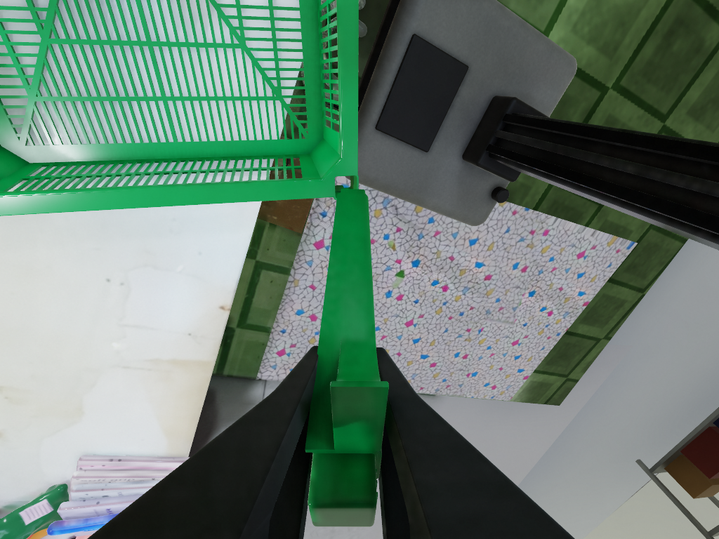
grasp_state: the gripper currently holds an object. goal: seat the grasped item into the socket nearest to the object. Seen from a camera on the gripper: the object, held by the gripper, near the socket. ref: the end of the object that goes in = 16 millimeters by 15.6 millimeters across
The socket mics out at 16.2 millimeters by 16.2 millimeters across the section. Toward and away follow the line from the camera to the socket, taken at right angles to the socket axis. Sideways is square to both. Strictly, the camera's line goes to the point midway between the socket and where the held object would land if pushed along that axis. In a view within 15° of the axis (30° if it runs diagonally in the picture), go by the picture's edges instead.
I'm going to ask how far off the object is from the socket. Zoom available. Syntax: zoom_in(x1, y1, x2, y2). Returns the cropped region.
zoom_in(320, 150, 430, 260)
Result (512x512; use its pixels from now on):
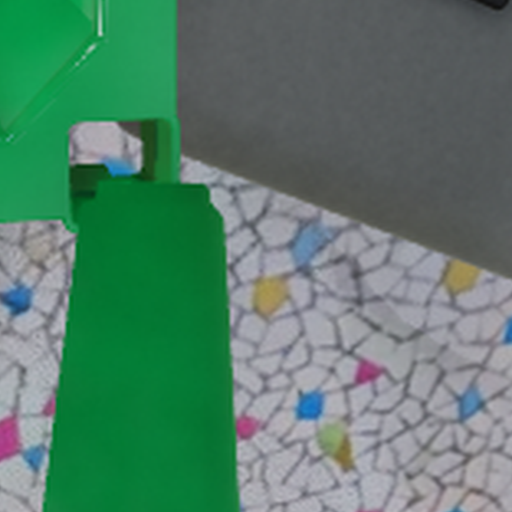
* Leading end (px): (154, 233)
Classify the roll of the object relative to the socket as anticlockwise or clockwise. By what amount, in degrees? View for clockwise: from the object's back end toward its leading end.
0 deg
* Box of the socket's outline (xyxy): [67, 118, 171, 225]
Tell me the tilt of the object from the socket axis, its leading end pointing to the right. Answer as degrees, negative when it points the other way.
13
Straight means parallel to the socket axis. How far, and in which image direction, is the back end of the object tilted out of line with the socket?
13° to the left
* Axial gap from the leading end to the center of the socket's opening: 27.4 mm
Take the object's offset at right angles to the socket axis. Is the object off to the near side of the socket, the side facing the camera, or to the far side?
far
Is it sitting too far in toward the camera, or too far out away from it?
Too far out away from it
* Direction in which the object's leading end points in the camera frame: [0.00, -0.61, 0.80]
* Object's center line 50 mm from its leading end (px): (148, 422)
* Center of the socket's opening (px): (120, 172)
